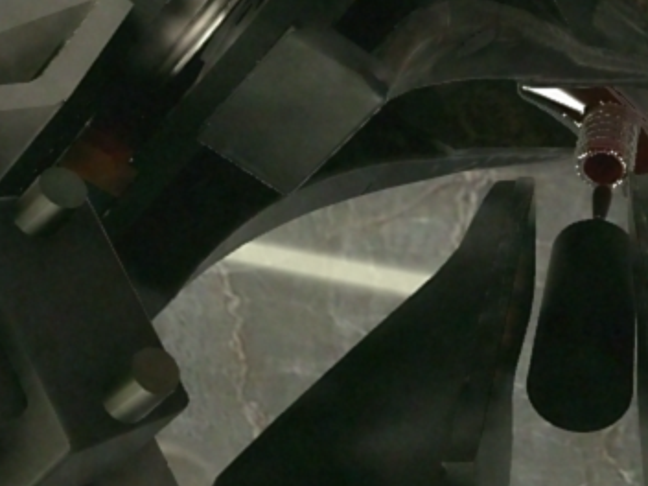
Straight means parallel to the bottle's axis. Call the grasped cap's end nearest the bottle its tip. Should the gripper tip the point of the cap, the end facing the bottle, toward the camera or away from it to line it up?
Toward the camera
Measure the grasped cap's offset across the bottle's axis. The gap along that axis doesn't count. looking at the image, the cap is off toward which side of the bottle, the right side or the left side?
the right side
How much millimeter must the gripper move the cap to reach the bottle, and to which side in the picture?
0.6 mm to the left
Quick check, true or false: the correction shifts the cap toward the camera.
True
